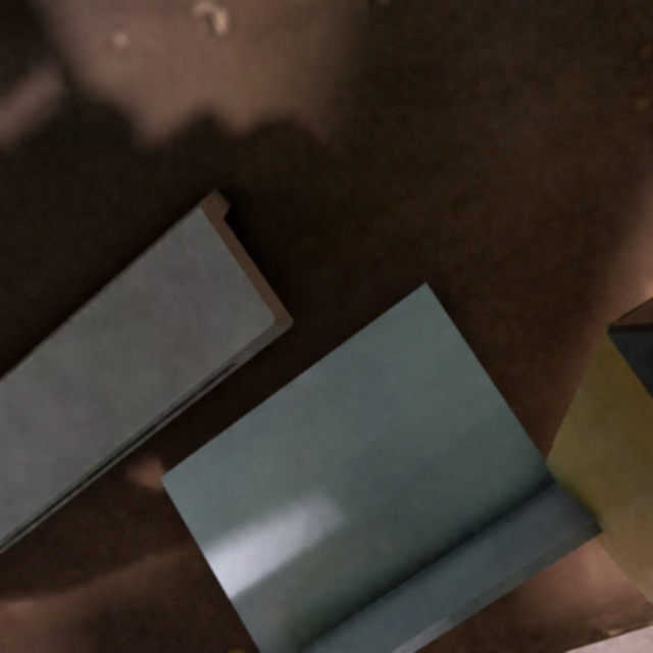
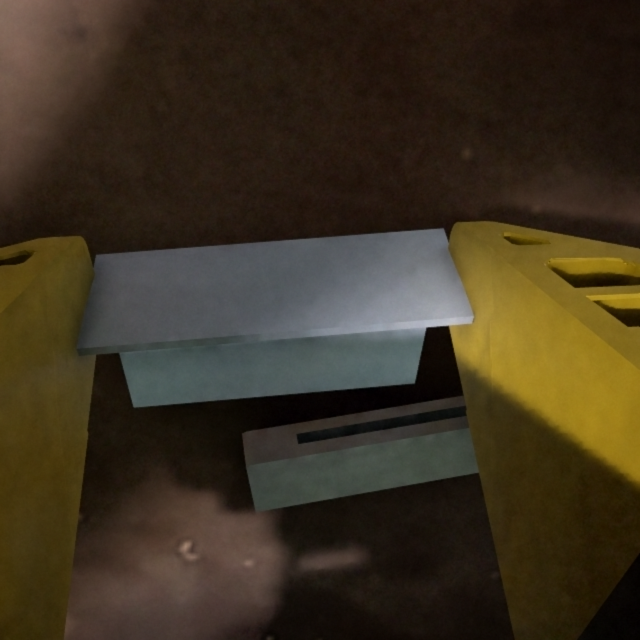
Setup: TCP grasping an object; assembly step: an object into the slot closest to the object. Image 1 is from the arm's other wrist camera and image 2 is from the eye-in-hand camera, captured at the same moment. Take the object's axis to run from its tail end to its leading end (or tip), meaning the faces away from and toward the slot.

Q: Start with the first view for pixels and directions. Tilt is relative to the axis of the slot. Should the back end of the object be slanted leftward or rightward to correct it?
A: It should be slanted leftward.

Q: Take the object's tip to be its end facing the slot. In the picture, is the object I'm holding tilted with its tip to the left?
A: Yes

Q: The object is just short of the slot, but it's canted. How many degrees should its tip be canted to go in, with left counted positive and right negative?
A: -2°

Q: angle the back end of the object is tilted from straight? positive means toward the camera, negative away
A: -5°

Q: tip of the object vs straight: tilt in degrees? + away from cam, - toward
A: -5°

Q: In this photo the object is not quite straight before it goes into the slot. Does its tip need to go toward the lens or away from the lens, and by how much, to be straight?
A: Away from the lens, 5°

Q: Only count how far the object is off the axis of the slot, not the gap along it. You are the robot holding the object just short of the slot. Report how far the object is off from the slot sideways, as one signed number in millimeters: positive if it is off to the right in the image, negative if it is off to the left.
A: +31.3 mm

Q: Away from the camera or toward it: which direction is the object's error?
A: Toward the camera.

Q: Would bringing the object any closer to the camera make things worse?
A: Yes

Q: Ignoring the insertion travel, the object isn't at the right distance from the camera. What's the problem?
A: It's too close to the camera.
